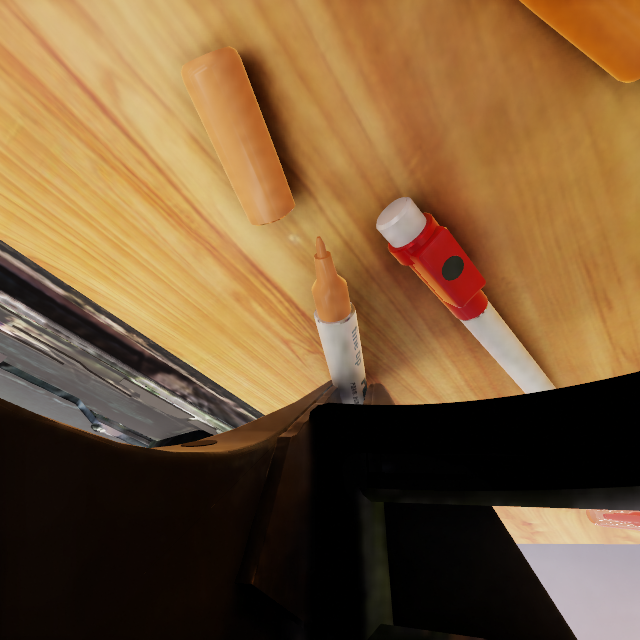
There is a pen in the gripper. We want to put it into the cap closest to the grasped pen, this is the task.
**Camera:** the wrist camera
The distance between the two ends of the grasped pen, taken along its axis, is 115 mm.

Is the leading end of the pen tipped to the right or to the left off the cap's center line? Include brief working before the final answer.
Leading end at [318, 237]
50 mm back along its center line: [345, 365]
If it were straight, that would be at [359, 360]
The difference has a component of 14.3 px to the left
At about 2.79 px/mm, that's 14.3 / 2.79 = 5.1 mm
Its rear end leans asin(5.1 / 50) = 6° that way, so its leading end points to the right
Final answer: right

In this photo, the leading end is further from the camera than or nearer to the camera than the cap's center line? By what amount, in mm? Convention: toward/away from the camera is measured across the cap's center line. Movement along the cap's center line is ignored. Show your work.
Leading end at [318, 237], cap at [272, 213]
Gap along the axis ≈ 6.7 mm
Pushed straight in, it lands at [310, 211]
Its miss has a component of 12.0 px nearer to the camera
Scale that way ≈ 1.47 px/mm
Offset = 12.0 / 1.47 = 8.2 mm
Final answer: nearer, 8.2 mm

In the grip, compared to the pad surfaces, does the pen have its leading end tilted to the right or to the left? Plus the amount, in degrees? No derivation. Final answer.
0 degrees

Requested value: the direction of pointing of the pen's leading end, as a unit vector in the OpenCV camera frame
[-0.19, -0.74, -0.65]
